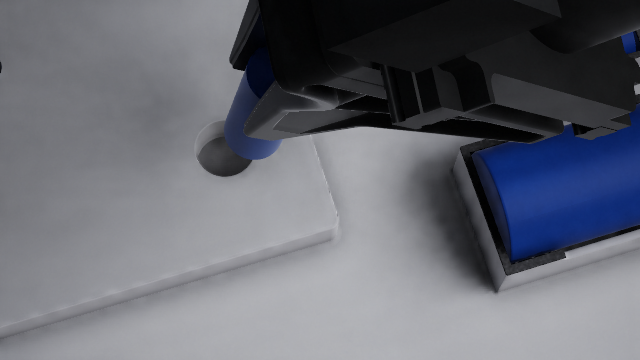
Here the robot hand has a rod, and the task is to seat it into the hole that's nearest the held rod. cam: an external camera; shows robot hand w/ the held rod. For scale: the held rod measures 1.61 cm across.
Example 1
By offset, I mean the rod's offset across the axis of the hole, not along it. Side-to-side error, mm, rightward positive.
8.0 mm

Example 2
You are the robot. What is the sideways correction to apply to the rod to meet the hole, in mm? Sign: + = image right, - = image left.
-8.0 mm

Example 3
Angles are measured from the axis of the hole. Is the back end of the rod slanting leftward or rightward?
It slants rightward.

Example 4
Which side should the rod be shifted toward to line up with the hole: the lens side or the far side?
the far side

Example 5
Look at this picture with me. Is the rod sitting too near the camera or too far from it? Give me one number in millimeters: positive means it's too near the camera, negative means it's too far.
+4.2 mm

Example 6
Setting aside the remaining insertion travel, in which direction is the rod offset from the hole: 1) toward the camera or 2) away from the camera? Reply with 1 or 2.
1
